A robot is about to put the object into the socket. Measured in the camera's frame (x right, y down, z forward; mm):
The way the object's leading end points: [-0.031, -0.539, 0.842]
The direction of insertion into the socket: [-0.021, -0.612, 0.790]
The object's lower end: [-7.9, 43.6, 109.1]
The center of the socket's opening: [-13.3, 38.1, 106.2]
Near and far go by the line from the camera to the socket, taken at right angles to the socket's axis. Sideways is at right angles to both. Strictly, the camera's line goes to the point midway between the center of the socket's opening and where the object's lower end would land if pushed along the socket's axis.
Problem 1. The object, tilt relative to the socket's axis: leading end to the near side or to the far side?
far side
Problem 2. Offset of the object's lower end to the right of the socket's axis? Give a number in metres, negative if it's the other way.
0.0060
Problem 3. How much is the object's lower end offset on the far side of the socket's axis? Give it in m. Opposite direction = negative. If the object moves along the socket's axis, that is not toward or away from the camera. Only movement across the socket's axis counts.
0.0056
